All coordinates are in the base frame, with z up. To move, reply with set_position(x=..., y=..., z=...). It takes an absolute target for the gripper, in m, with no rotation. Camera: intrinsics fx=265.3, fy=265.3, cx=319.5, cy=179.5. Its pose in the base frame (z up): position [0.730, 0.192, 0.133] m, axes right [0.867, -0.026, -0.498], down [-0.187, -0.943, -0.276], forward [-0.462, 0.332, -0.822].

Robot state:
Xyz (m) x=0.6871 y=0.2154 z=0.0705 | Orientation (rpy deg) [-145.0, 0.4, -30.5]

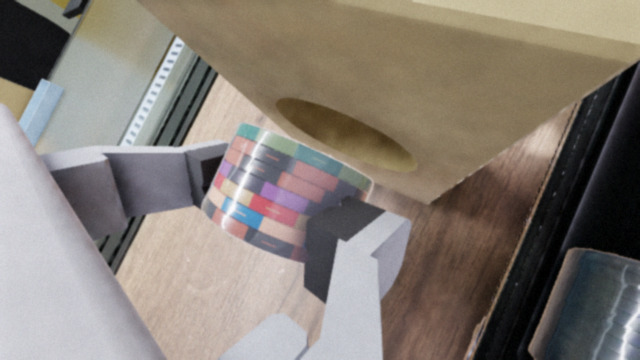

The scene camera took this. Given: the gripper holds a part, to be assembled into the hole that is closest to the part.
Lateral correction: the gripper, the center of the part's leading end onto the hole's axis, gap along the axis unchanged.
set_position(x=0.6932, y=0.2117, z=0.0673)
